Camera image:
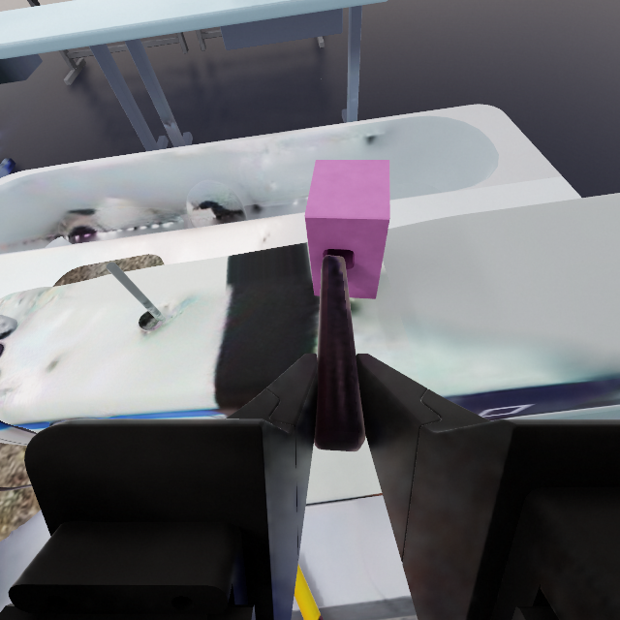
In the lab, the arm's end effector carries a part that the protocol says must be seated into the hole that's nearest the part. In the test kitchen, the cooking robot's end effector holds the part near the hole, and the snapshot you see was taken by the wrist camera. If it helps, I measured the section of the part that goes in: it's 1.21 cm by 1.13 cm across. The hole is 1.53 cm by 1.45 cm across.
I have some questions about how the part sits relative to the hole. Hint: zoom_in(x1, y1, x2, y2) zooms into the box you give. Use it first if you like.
zoom_in(290, 220, 400, 330)
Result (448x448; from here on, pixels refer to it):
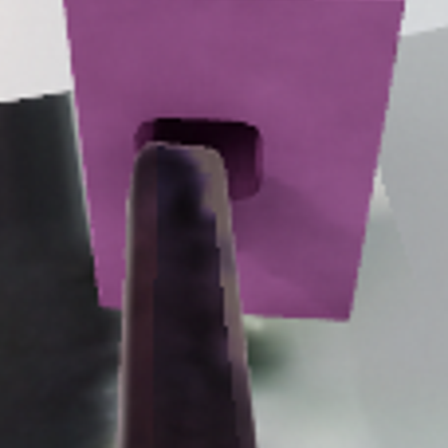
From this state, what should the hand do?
Tilt the part's rear end 6° left and 11° away from the camera, pivoting on its leading end. Turn it 9° counterclockwise, as seen from its rear end. Move the part 2.7 mm right. Then slide it straight in.
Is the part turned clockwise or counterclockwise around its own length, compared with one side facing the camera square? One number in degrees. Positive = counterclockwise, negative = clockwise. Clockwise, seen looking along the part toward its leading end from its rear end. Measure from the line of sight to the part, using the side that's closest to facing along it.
-10
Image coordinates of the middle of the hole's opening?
(199, 160)
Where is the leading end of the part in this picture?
(175, 174)
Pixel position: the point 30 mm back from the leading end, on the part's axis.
(181, 354)
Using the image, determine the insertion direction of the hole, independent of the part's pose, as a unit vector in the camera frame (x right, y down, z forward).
[0.13, -0.84, 0.52]
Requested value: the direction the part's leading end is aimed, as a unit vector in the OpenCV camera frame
[0.03, -0.73, 0.68]
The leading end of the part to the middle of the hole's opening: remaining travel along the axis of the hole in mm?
2.1 mm
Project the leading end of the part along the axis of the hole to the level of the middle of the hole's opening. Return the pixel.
(176, 160)
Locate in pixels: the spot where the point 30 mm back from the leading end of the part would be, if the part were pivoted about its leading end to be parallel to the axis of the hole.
(150, 386)
